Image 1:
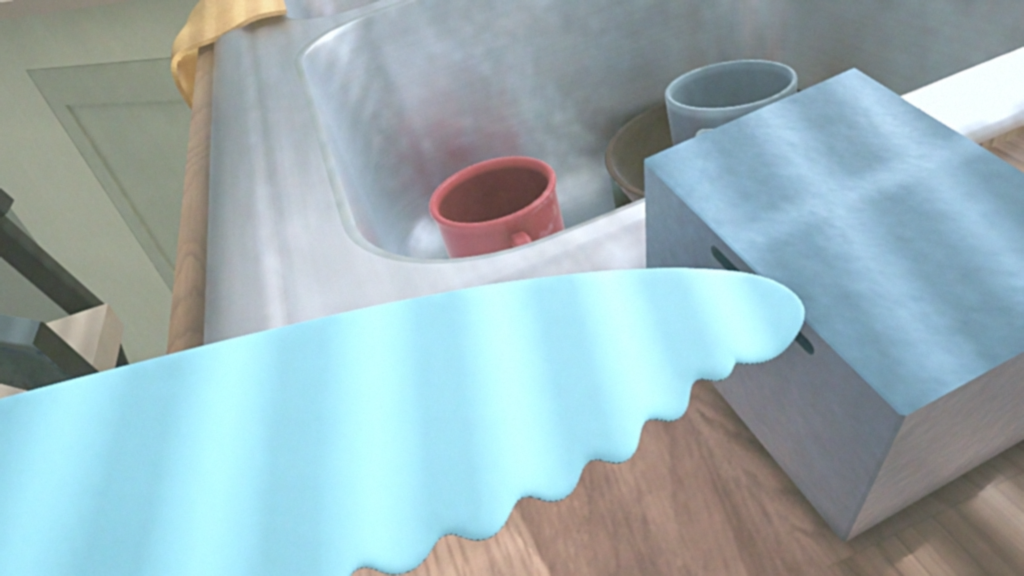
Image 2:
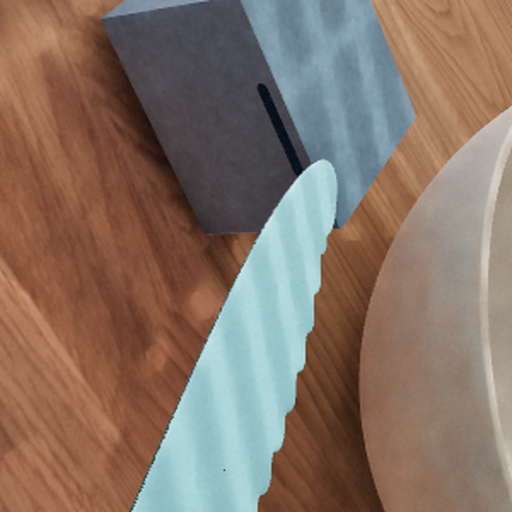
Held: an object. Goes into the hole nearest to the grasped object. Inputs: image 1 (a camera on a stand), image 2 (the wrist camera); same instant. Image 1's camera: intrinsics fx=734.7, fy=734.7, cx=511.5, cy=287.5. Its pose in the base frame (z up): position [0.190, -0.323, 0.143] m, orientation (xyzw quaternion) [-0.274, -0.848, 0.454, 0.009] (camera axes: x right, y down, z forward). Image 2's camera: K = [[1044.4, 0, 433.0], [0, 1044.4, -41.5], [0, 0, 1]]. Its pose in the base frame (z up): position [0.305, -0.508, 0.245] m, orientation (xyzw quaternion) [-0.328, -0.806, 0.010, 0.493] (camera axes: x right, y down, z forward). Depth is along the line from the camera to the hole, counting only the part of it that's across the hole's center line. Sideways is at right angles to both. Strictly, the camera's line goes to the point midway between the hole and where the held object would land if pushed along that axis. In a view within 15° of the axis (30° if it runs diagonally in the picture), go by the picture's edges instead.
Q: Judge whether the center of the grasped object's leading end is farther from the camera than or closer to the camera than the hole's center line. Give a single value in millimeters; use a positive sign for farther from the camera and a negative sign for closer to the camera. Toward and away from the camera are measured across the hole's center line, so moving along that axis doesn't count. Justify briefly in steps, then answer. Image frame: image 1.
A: Image 1: leading end at (797, 298), hole at (758, 296)
Image 2: leading end at (333, 172), hole at (280, 131)
Let g be the gap along the axis, d the offset away from image 1's camera, and s the offset downward in image 1
s ≈ 3.3 mm
In image 1 it looks -5.2 mm out along the axis: 0.89 g + 0.45 d - 0.01 s = -5.2
In image 2 it looks 17.8 mm across the axis (right is positive): -0.91 d + 0.41 s = 17.8
Solving: g = 3.3 mm, d = -18.1 mm
=> -18.1
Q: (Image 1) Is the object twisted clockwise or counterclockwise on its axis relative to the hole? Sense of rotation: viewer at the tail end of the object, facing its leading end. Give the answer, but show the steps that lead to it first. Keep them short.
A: Across its leading end, its midline runs from (785, 282) to (811, 315)
Matched to the hole, that would run from (784, 284) to (811, 313)
So it's rolled about 6° clockwise
=> Clockwise
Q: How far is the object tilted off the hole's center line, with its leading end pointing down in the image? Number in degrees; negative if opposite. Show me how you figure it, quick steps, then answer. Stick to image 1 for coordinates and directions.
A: Leading end at (797, 298)
50 mm back along its center line: (514, 367)
If it were straight, that would be at (524, 434)
The difference has a component of 62.4 px up in the image
At about 6.91 px/mm, that's 62.4 / 6.91 = 9.0 mm
Its tail end leans asin(9.0 / 50) = 10° that way, so its leading end points down in the image
=> 10
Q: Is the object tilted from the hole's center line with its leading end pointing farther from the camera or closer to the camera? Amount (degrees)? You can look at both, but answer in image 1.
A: Farther, 11°
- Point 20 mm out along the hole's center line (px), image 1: (668, 341)
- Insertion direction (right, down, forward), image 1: [0.90, -0.41, 0.18]
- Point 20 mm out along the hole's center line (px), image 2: (243, 175)
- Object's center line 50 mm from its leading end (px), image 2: (281, 288)
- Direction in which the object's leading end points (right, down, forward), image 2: [0.14, -0.33, 0.93]
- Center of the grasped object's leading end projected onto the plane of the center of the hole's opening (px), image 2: (338, 164)
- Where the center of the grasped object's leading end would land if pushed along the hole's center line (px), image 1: (814, 290)
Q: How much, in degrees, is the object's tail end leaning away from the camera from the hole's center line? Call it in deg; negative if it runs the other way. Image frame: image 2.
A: -14
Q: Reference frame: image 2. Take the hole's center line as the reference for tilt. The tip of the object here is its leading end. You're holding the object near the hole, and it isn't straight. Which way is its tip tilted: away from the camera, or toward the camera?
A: away
